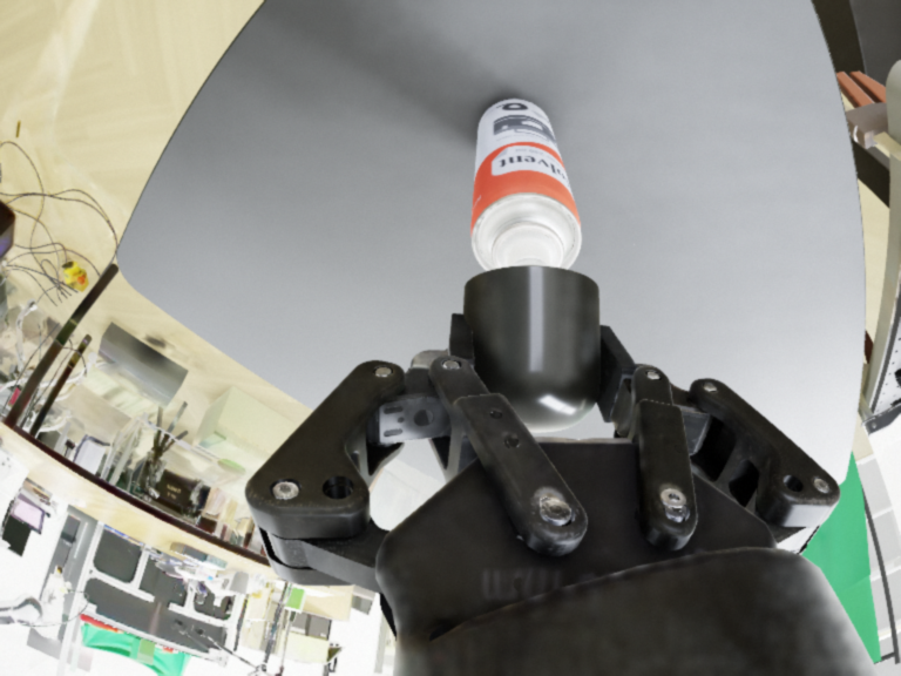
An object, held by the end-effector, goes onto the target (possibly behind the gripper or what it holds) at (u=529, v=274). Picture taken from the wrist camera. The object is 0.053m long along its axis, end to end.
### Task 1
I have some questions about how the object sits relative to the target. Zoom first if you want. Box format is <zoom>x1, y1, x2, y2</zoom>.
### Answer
<zoom>390, 150, 710, 470</zoom>
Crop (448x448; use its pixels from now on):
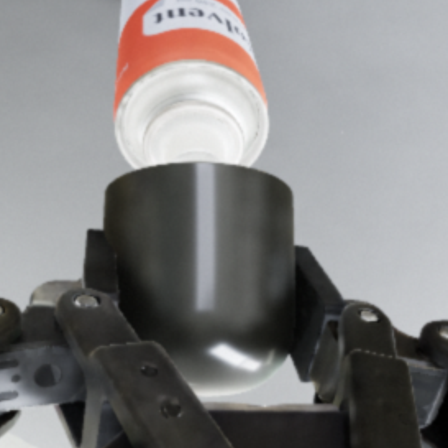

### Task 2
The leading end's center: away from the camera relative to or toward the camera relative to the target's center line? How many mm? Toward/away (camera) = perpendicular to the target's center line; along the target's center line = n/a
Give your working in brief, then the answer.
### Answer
Leading end at (198, 198), target at (196, 174)
Gap along the axis ≈ 15.2 mm
Pushed straight on, it lands at (195, 164)
Its miss has a component of 10.1 px toward the camera
Scale that way ≈ 2.64 px/mm
Offset = 10.1 / 2.64 = 3.8 mm
Answer: Toward, 3.8 mm

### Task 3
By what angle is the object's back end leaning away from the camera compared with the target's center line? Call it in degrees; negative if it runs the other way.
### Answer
28

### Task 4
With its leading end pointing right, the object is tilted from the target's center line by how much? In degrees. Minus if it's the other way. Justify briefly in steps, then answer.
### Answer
Leading end at (198, 198)
50 mm back along its center line: (194, 383)
If it were straight, that would be at (208, 349)
The difference has a component of 16.8 px left
At about 4.15 px/mm, that's 16.8 / 4.15 = 4.0 mm
Its back end leans asin(4.0 / 50) = 5° that way, so its leading end points right
Answer: 5
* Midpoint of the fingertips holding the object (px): (192, 263)
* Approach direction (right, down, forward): [0.08, -0.74, 0.67]
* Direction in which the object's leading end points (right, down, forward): [0.06, -0.97, 0.23]
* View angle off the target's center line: 39 degrees
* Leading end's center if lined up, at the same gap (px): (198, 208)
